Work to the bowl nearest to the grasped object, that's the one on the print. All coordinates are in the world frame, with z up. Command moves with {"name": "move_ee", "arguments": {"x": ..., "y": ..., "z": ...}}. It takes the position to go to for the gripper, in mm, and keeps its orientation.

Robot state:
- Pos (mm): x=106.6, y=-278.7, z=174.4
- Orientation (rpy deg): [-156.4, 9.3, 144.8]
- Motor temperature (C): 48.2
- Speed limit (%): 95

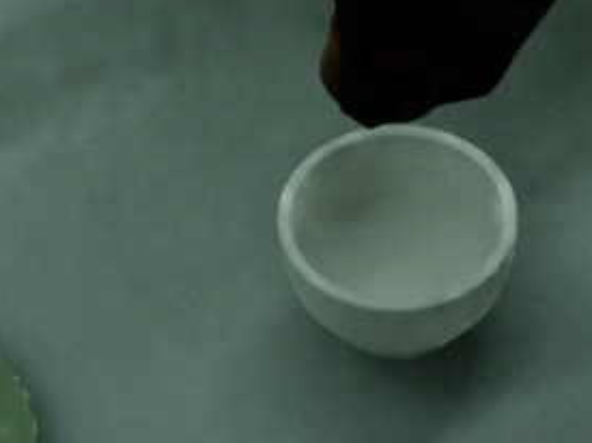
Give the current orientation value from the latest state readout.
[-156.4, 9.3, 144.8]
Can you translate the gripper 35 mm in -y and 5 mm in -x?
{"name": "move_ee", "arguments": {"x": 101.6, "y": -313.7, "z": 174.4}}
